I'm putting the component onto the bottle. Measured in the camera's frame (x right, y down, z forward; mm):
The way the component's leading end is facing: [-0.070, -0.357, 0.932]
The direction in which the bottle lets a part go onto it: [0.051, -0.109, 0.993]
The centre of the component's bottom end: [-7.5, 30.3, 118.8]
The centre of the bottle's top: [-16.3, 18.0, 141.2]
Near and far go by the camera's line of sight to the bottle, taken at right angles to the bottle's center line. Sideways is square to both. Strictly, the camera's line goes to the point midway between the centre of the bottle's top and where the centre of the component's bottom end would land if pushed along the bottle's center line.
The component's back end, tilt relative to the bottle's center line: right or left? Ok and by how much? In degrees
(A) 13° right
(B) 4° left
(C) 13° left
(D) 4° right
A
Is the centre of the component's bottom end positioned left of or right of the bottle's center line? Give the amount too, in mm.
13.3 mm right
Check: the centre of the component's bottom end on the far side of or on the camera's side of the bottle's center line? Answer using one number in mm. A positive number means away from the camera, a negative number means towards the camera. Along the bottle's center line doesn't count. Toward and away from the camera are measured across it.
4.5
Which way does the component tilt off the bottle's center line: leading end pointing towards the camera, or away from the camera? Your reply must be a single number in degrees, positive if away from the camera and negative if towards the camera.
-10
